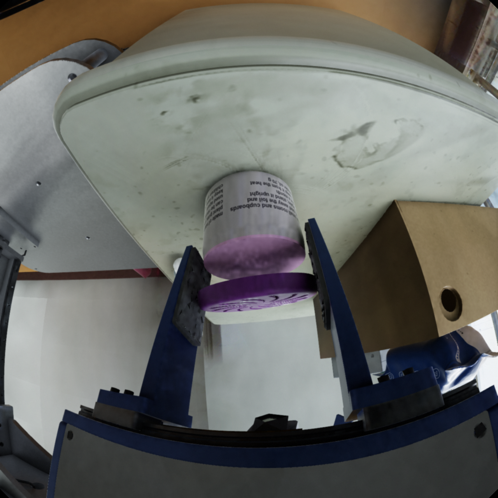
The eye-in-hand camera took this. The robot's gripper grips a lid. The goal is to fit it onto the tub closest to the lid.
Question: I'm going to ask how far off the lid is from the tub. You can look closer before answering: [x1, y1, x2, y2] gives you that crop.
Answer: [150, 170, 330, 350]
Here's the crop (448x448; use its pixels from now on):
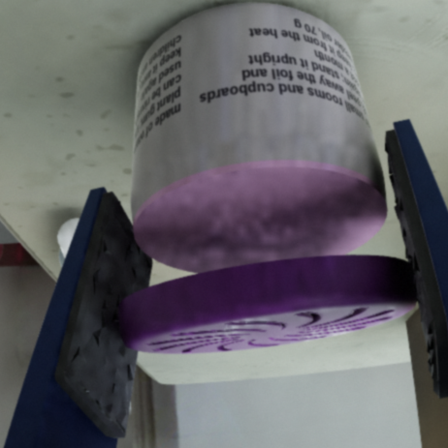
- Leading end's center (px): (266, 295)
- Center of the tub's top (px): (261, 231)
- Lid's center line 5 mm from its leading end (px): (269, 318)
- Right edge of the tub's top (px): (386, 218)
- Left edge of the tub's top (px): (135, 243)
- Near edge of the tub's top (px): (255, 167)
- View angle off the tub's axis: 66°
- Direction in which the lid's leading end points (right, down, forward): [-0.13, -0.93, 0.34]
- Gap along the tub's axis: 15.1 mm
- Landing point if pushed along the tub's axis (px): (259, 231)
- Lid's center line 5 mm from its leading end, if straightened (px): (268, 318)
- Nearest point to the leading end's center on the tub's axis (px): (268, 296)
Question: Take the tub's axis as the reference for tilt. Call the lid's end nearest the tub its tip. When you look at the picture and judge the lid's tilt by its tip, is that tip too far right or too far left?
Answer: The tip is too far left.
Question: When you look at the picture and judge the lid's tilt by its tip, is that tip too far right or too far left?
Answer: The tip is too far left.
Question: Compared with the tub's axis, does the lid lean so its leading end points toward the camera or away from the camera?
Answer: Toward
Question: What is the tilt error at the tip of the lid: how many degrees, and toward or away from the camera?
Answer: 8° toward the camera
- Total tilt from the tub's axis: 8°
